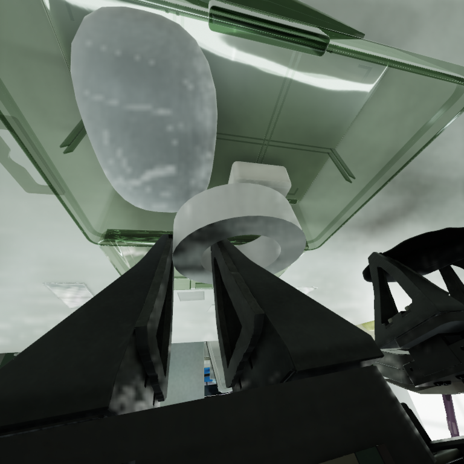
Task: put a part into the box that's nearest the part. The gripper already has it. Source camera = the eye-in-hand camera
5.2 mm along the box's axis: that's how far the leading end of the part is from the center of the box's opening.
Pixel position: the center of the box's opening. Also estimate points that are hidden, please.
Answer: (231, 189)

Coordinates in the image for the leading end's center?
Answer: (235, 227)

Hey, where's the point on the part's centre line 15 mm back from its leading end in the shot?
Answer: (239, 248)

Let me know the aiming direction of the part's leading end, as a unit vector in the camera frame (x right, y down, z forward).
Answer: [-0.15, -0.77, 0.62]

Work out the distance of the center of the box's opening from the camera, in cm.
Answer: 10.1 cm

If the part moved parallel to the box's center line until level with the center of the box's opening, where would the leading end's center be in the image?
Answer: (234, 219)

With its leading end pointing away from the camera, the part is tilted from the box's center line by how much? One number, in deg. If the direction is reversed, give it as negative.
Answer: +4

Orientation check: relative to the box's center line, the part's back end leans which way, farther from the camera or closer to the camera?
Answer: Closer

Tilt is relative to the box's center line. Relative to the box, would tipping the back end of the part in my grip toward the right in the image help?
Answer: No

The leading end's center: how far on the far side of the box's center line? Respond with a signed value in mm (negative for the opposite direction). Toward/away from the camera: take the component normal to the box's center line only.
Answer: +24.3

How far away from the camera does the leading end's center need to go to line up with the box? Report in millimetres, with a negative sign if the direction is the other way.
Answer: -24.3
